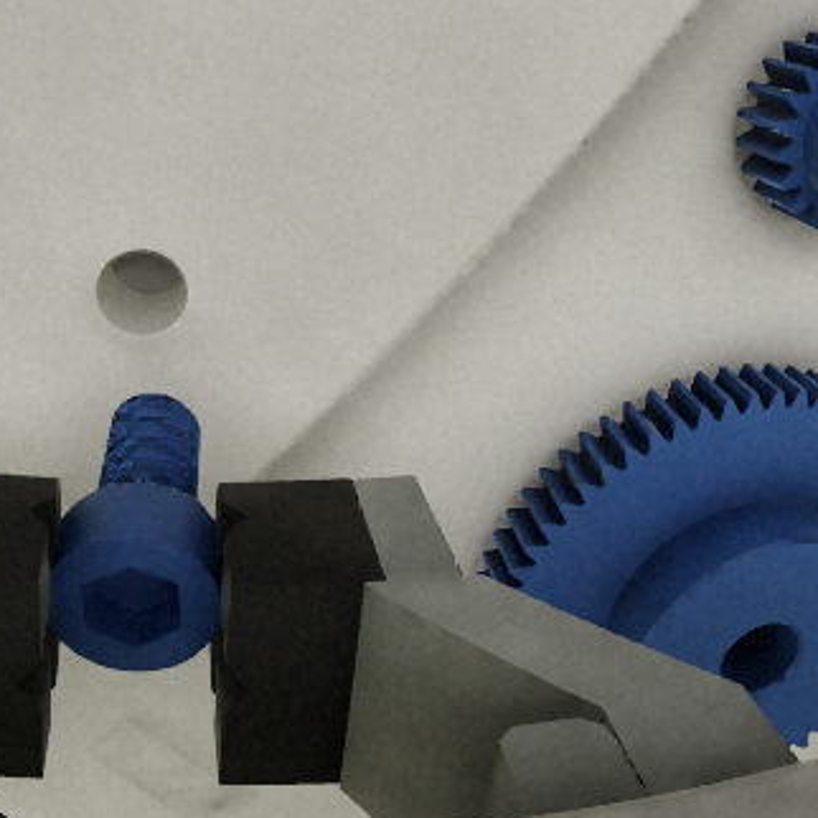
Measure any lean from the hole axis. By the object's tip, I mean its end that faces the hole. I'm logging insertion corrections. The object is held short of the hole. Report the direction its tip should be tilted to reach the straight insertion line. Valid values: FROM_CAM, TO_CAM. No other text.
FROM_CAM
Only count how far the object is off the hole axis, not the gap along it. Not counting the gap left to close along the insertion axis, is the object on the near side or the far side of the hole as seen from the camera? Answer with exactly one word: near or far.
far
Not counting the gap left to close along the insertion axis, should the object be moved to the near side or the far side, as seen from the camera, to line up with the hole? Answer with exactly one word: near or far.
near
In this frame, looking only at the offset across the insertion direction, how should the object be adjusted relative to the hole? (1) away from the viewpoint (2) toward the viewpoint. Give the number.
2
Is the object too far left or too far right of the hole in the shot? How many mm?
Right, 3.6 mm
